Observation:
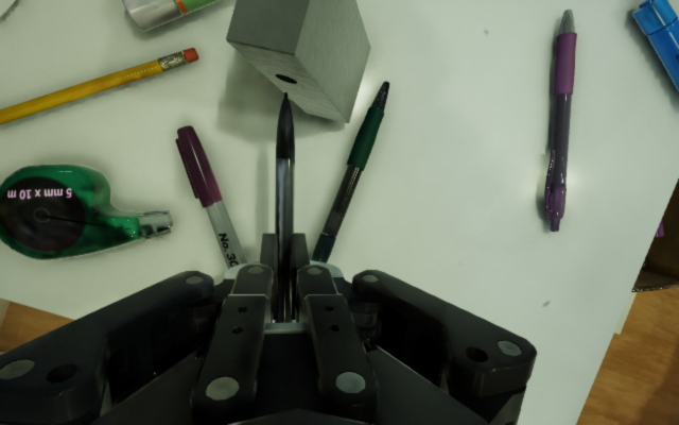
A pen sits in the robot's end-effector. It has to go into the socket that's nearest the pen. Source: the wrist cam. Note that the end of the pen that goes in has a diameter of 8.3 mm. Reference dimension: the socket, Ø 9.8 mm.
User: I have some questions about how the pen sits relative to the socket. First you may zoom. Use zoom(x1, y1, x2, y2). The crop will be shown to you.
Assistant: zoom(220, 50, 350, 180)
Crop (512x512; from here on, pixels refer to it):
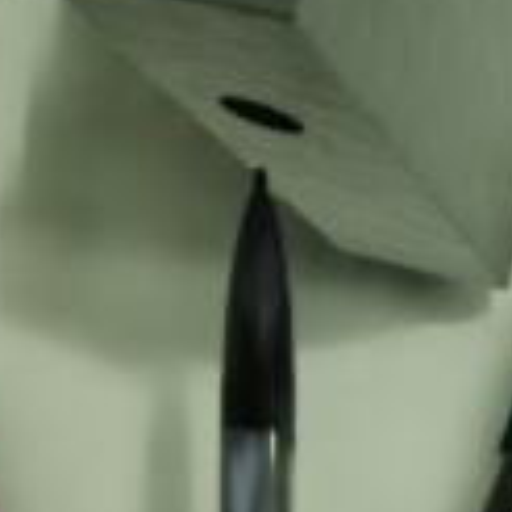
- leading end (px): (261, 169)
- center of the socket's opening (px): (261, 115)
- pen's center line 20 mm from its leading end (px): (258, 354)
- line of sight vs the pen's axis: 79°
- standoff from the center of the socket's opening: 6 mm
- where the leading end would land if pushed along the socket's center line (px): (275, 118)

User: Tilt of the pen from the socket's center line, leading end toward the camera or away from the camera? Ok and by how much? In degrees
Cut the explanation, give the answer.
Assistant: 0°

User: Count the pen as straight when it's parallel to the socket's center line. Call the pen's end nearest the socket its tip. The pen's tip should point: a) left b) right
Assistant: b

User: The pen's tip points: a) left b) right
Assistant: a
